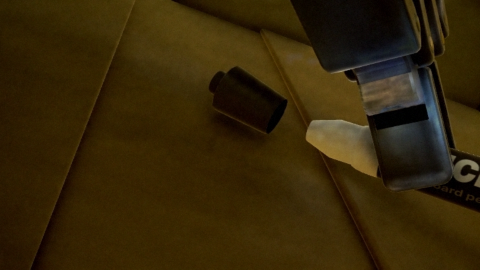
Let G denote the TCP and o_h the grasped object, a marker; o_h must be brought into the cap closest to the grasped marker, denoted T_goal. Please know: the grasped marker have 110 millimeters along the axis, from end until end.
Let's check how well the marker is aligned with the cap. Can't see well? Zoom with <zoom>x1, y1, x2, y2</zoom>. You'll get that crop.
<zoom>240, 30, 430, 220</zoom>
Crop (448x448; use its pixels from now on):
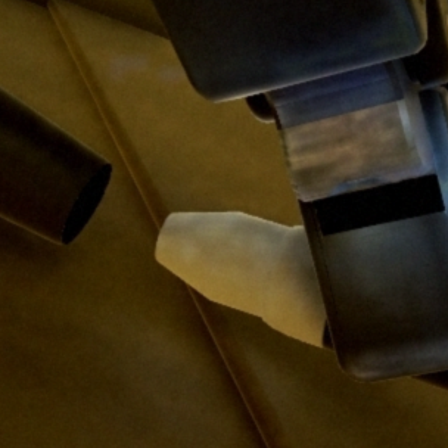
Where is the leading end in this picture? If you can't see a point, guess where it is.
(165, 237)
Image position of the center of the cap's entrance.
(85, 203)
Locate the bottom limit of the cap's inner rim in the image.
(61, 244)
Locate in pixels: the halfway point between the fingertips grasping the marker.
(431, 339)
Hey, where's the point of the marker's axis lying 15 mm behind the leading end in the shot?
(255, 266)
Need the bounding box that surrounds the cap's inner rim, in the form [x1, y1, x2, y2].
[59, 162, 110, 243]
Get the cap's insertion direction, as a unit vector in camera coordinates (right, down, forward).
[-0.82, -0.50, 0.27]
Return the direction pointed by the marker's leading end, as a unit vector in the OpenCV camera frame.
[-0.87, -0.30, 0.40]
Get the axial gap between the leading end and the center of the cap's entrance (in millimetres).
12.7
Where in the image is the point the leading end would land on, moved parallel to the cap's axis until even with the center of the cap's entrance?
(97, 198)
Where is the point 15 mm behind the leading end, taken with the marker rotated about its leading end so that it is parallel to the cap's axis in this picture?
(249, 285)
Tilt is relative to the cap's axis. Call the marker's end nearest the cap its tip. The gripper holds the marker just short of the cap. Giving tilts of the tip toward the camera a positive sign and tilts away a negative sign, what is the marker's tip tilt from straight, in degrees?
-7°
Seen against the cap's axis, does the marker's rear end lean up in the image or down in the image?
up
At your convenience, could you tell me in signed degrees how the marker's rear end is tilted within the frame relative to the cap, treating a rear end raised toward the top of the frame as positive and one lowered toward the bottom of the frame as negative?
+12°
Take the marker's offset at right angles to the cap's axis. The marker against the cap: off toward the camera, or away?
away
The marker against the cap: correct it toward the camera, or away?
toward the camera
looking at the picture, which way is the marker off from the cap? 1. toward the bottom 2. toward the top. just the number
2
